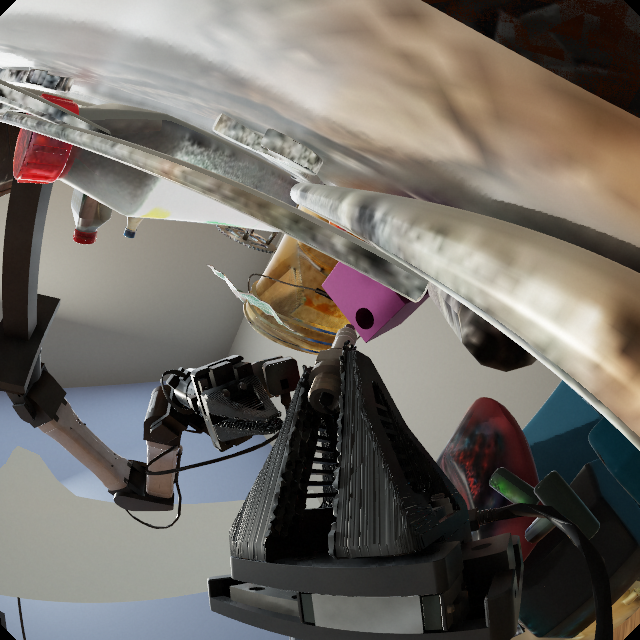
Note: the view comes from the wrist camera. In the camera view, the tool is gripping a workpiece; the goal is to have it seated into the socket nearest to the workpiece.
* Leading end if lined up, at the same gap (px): (352, 323)
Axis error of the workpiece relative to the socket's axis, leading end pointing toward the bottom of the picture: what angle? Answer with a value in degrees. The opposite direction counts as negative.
-22
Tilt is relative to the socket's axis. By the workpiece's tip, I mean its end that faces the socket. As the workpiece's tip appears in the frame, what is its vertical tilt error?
Tip tilted up
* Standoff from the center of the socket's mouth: 10.7 mm
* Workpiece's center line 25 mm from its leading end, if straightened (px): (316, 342)
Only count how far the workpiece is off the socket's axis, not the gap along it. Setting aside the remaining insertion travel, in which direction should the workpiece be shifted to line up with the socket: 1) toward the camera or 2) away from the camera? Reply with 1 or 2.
1
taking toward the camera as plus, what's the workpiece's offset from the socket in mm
-3.3 mm
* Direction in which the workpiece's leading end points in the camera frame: [0.23, -0.45, 0.86]
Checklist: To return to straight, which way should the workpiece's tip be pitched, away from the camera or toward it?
The tip should be pitched 21° toward the camera.
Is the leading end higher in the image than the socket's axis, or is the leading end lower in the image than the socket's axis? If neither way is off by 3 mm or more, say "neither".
neither
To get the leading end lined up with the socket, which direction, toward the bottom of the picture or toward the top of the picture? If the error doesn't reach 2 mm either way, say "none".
none
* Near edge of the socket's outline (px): (372, 315)
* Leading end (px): (349, 328)
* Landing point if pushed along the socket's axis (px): (361, 323)
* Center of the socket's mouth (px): (364, 318)
